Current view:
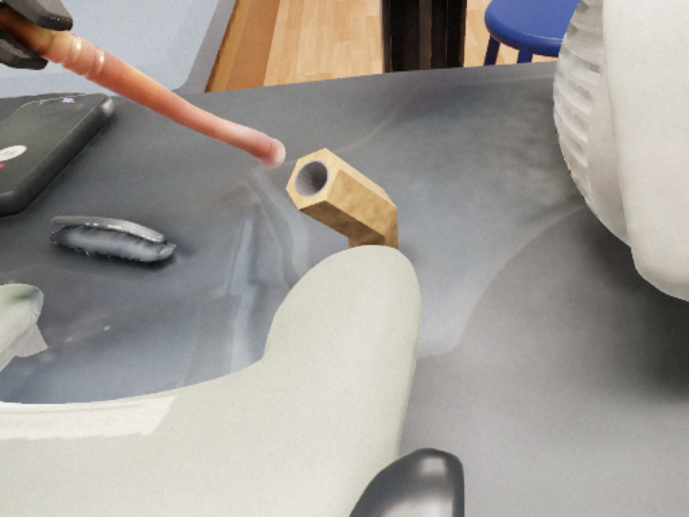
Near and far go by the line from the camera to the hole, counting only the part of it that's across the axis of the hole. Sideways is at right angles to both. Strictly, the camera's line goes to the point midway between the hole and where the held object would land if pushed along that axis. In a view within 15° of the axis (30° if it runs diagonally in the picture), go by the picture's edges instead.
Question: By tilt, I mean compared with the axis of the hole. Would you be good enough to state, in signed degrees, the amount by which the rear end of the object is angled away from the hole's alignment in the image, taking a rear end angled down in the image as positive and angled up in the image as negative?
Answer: +4.0°
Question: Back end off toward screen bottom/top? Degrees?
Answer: Toward screen bottom, 4.0°
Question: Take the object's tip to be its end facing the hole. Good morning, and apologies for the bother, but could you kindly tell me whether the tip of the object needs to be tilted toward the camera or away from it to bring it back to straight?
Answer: Toward
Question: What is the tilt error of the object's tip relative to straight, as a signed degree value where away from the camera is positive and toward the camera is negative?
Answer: +3.7°
